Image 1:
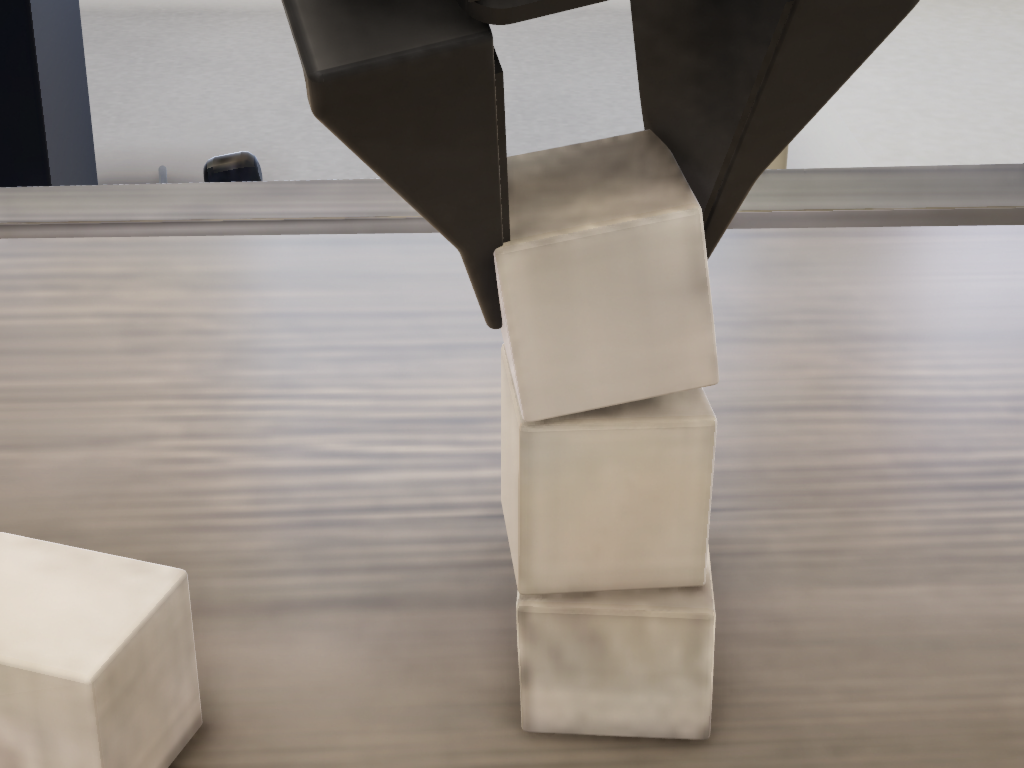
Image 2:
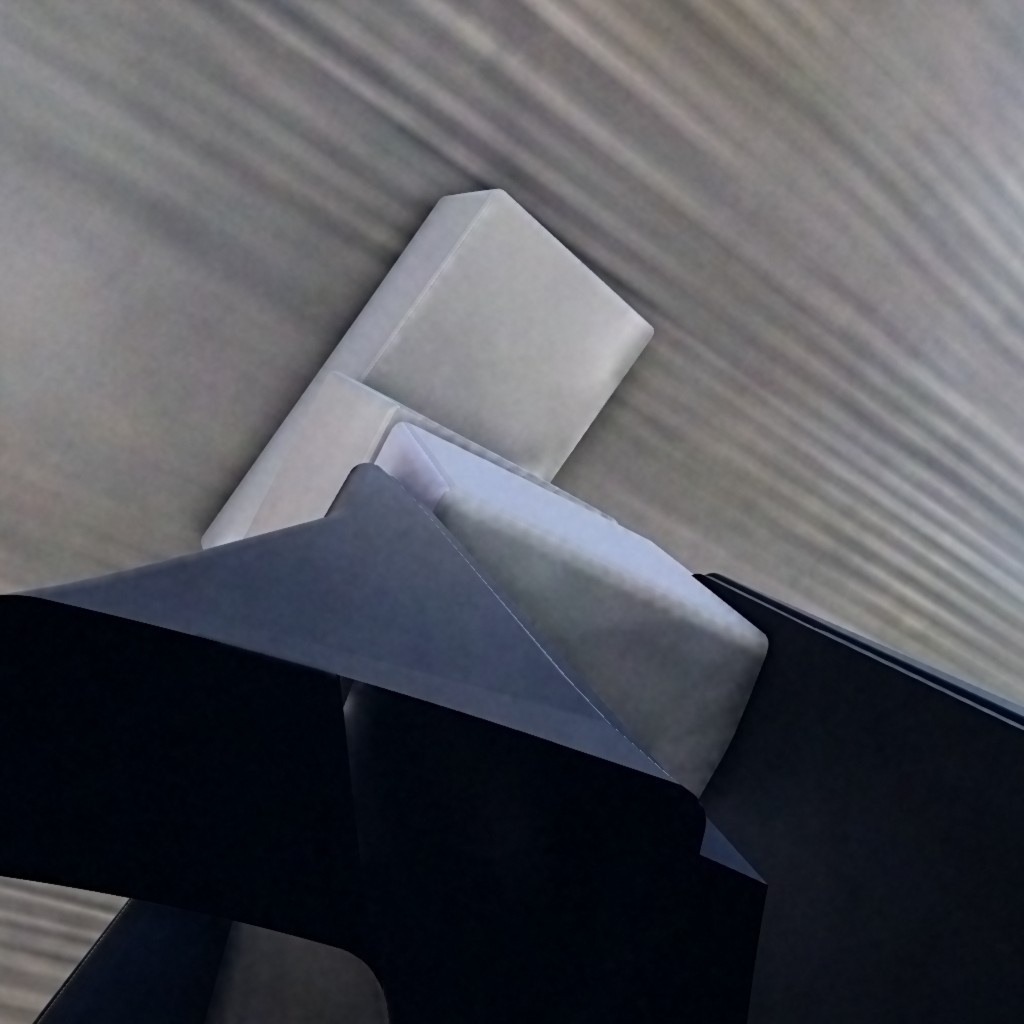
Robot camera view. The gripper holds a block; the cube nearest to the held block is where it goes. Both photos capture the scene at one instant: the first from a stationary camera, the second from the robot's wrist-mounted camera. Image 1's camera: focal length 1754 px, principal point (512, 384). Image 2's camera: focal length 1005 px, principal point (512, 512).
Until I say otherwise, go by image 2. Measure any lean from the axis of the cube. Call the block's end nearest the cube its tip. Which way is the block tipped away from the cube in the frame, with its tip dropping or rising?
dropping
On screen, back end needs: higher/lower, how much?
Lower, 1.7°
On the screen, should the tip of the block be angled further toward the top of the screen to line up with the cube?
Yes
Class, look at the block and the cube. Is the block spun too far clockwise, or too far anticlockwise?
anticlockwise
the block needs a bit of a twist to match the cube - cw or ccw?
cw
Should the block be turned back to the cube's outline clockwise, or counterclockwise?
clockwise
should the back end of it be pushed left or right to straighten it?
right
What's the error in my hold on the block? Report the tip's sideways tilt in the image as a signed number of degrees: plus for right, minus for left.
9.8°
